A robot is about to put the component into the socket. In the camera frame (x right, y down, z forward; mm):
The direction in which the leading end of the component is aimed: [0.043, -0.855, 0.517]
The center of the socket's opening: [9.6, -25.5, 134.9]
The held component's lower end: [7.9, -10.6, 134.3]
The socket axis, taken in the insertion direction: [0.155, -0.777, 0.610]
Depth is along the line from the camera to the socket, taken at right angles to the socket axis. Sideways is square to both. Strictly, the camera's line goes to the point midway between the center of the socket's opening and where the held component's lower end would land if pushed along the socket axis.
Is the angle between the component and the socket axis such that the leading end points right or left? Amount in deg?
left, 7°
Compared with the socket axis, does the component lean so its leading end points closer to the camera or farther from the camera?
closer
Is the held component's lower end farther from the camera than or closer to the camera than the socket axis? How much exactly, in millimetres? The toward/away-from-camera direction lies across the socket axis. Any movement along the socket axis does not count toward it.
farther, 8.7 mm
